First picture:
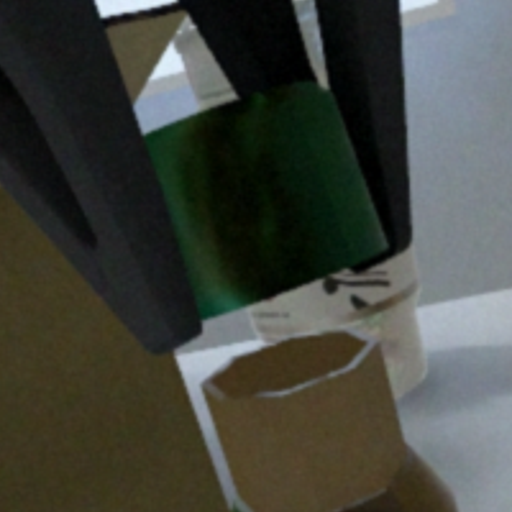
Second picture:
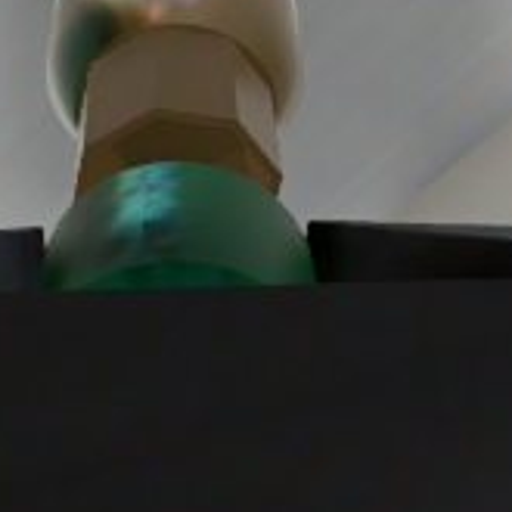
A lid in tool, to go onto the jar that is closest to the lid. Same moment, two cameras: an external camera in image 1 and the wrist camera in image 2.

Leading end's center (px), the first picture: x=278, y=286
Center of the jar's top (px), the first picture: x=288, y=361
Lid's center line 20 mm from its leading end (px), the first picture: x=223, y=141
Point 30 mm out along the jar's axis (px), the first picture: x=224, y=151
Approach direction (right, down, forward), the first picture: [0.24, 0.87, 0.42]
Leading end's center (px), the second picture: x=178, y=282
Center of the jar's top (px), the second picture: x=176, y=195
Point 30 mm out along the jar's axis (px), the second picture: x=180, y=382
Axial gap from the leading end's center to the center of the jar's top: 11.5 mm
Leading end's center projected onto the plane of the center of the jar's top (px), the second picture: x=176, y=218
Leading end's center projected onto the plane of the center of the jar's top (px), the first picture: x=301, y=364
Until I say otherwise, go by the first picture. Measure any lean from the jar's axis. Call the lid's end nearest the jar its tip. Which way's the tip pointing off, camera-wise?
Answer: Toward the camera.
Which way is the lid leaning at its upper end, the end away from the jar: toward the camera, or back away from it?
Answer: Back away from it
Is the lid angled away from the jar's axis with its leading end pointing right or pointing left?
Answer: Right
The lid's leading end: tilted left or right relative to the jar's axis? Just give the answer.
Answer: Right
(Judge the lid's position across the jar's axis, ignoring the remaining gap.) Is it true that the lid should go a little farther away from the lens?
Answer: Yes
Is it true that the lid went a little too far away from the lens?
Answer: No
